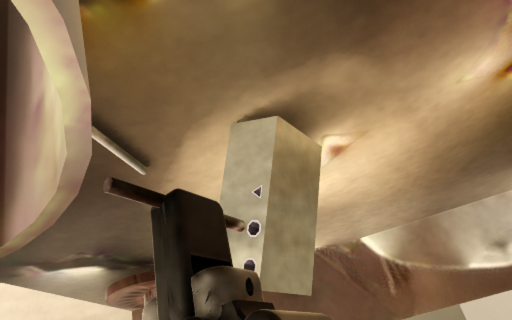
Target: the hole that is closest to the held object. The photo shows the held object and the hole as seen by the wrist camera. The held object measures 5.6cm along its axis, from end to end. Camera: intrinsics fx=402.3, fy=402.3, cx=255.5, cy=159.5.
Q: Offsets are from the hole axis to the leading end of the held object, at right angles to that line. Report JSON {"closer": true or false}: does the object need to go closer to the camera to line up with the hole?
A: {"closer": false}

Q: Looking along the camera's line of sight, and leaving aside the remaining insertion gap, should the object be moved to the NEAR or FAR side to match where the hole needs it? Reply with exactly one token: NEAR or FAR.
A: FAR

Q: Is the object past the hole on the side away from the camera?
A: No

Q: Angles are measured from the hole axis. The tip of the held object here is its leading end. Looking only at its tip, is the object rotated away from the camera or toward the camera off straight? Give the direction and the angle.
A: Toward the camera, 2.3°

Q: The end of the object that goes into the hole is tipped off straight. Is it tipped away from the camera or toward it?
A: toward

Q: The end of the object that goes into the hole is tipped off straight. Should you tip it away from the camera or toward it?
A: away
